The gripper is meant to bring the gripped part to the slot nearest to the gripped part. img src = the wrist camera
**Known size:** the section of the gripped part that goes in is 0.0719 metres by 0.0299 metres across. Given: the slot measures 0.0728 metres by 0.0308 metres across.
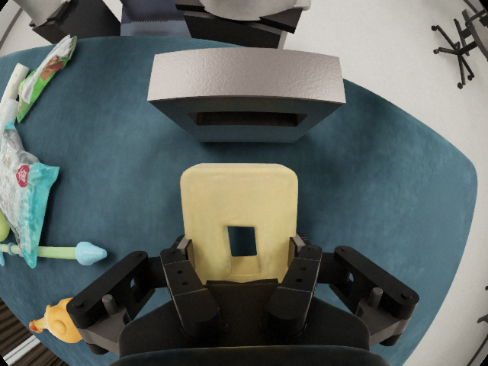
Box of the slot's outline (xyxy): [185, 112, 308, 126]
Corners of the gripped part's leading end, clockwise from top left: (185, 167), (195, 163), (282, 163), (292, 168)
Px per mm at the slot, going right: 1.5
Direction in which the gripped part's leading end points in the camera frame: [0.01, -0.98, -0.18]
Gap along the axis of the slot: 30.0 mm
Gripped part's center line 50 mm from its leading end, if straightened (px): (238, 240)
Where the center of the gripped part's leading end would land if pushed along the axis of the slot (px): (239, 120)
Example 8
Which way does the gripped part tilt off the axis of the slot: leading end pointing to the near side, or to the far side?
Near side
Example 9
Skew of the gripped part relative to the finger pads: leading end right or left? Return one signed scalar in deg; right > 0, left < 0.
1
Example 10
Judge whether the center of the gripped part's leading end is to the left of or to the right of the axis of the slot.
Left
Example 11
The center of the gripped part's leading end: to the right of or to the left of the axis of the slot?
Left
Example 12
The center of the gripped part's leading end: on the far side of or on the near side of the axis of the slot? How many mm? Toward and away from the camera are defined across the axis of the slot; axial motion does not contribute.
Hard to tell from this view: probably between 1.0 mm to the far side and 11.0 mm to the far side. A closer look or another angle would help.
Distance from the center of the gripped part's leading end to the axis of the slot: 5.5 mm
